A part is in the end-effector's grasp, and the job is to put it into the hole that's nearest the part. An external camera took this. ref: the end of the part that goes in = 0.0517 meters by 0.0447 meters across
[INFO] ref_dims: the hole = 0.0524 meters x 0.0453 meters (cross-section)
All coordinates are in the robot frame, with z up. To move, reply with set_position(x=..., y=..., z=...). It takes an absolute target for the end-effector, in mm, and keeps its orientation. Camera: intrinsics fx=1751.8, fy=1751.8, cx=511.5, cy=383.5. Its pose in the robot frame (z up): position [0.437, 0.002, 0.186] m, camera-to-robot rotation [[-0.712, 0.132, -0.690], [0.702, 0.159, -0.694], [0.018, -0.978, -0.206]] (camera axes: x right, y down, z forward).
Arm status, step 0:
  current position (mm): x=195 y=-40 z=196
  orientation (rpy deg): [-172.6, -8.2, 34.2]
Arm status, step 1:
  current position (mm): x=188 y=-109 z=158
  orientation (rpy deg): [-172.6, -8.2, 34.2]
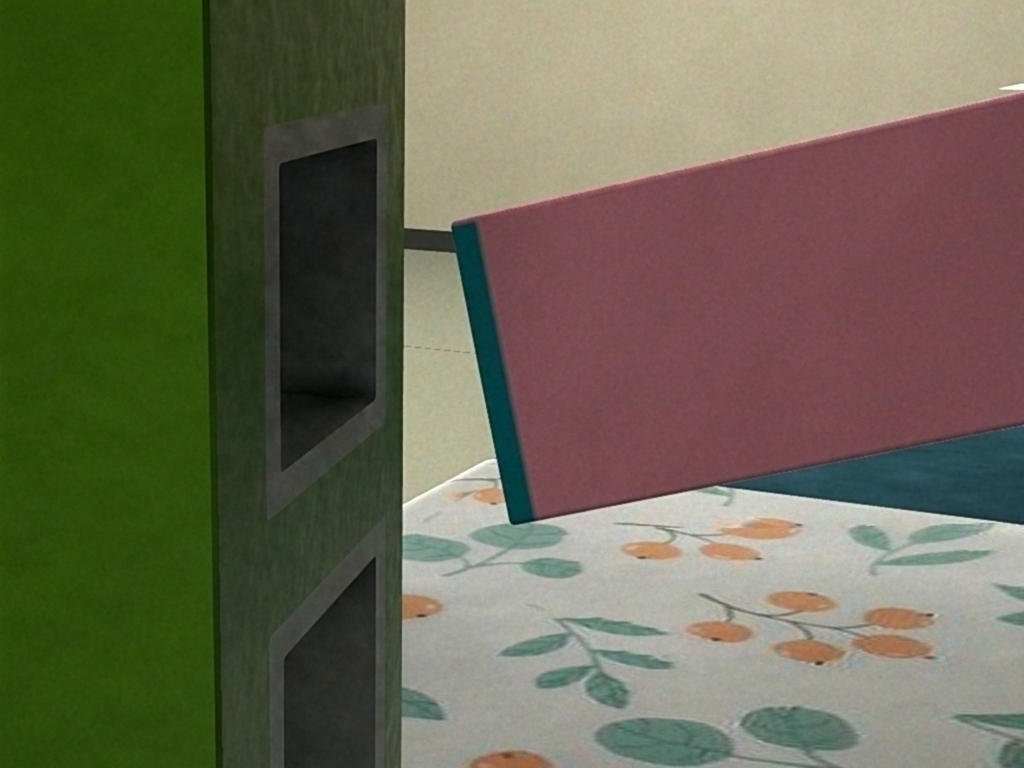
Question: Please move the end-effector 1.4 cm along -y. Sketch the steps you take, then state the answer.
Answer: Now at x=188 y=-109 z=158
Move by x=0 y=-14 z=0
x: 188 + 0 = 188
y: -109 - 14 = -123
z: 158 + 0 = 158
=> set_position(x=188, y=-123, z=158)
